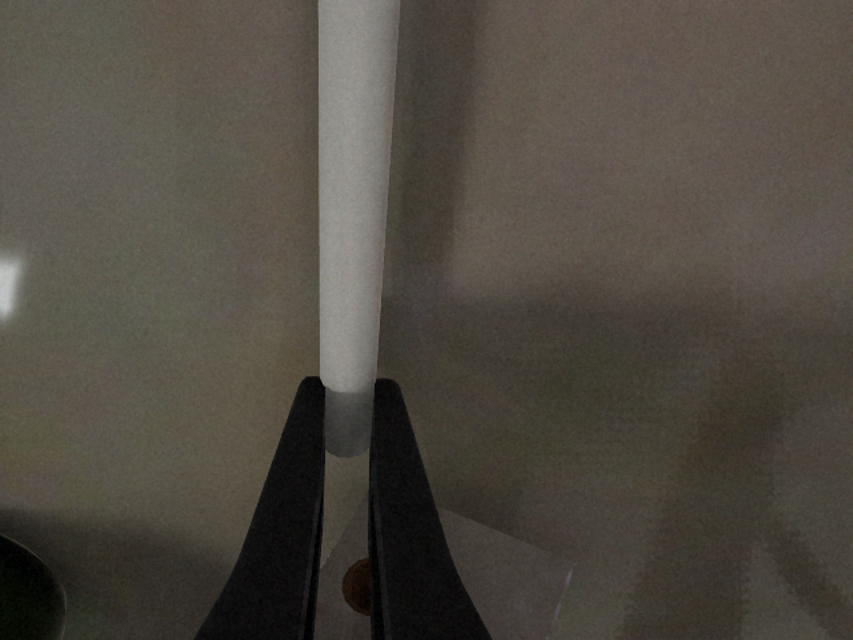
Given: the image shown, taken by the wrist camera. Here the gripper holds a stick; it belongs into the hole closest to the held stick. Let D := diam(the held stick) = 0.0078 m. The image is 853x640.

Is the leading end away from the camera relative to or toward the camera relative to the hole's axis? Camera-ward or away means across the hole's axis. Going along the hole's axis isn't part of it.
Away

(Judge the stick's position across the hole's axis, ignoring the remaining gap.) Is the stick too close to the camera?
No.

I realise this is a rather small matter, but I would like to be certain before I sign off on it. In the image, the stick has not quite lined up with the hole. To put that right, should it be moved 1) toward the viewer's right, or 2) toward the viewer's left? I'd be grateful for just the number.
1

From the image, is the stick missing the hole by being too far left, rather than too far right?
Yes
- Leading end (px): [346, 439]
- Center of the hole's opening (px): [374, 585]
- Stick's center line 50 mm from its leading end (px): [354, 161]
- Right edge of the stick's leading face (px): [372, 440]
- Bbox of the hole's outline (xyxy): [347, 561, 401, 611]
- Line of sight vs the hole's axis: 29 degrees
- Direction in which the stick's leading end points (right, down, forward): [-0.08, 0.72, 0.69]

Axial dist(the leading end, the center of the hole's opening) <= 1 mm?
No
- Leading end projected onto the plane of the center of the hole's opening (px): [344, 569]
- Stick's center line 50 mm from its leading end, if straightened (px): [349, 160]
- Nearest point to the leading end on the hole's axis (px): [382, 457]
